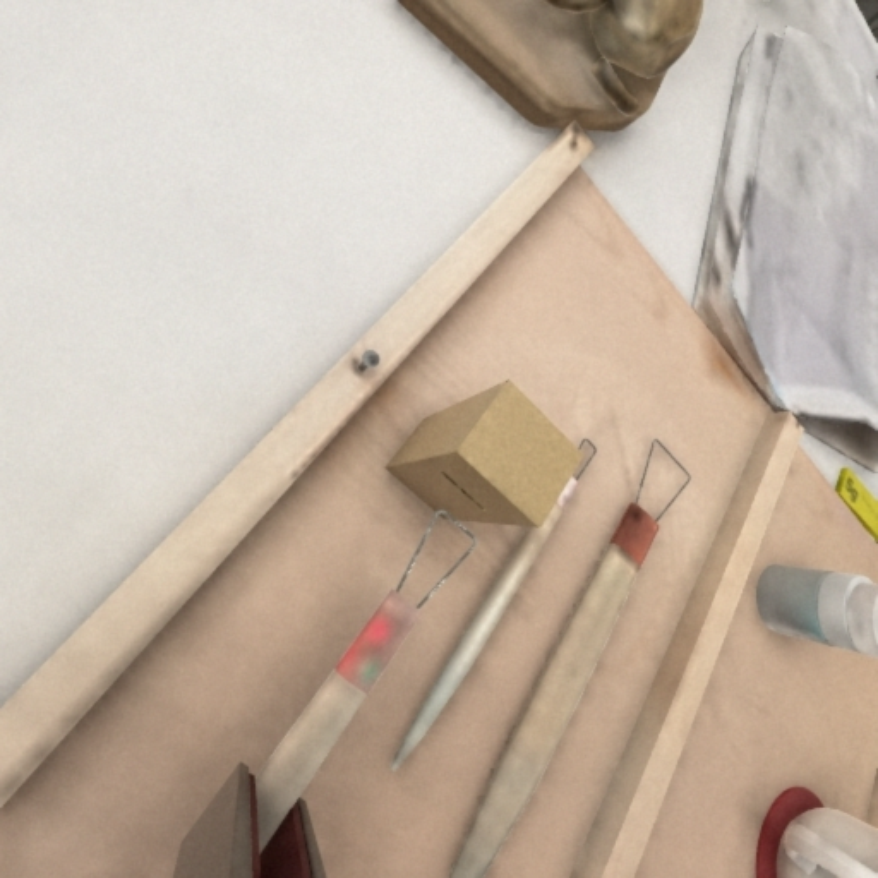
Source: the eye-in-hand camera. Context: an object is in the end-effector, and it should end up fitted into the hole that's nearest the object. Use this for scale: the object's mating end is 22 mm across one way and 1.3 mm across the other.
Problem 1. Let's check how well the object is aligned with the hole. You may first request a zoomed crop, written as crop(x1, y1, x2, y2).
crop(300, 400, 610, 710)
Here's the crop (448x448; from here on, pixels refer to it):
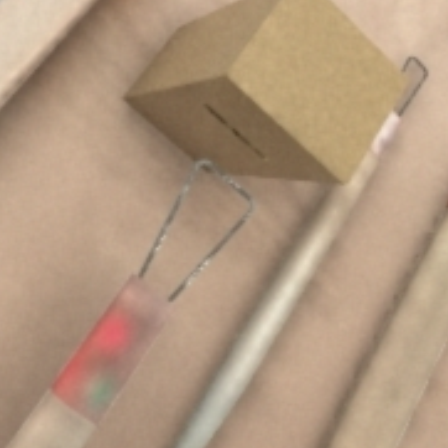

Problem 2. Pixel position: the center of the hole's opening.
(236, 132)

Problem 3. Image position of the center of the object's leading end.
(230, 179)

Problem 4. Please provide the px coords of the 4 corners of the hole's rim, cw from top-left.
(202, 104), (207, 104), (269, 160), (263, 160)

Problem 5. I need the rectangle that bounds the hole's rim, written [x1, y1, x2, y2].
[202, 104, 269, 160]

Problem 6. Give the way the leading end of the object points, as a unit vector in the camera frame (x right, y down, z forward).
[0.58, -0.74, 0.34]

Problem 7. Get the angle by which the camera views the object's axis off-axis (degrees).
77°

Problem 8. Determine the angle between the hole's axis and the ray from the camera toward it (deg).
73°

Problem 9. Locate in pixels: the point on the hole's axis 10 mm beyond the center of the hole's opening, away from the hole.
(215, 162)

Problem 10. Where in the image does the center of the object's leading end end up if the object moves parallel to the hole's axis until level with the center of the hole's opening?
(250, 151)

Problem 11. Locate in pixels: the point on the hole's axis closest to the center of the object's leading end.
(215, 161)

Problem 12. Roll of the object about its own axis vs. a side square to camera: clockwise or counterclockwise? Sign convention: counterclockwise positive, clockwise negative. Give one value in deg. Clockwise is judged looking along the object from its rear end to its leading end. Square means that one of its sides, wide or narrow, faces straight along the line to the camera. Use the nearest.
-23

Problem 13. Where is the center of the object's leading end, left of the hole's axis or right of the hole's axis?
Right

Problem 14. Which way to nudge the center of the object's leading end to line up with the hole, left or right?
Left

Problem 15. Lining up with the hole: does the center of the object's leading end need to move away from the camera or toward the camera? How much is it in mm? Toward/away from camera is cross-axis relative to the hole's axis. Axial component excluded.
Can't tell exactly from this view: probably between 14.0 mm toward and 4.0 mm toward. A closer look or another angle would help.
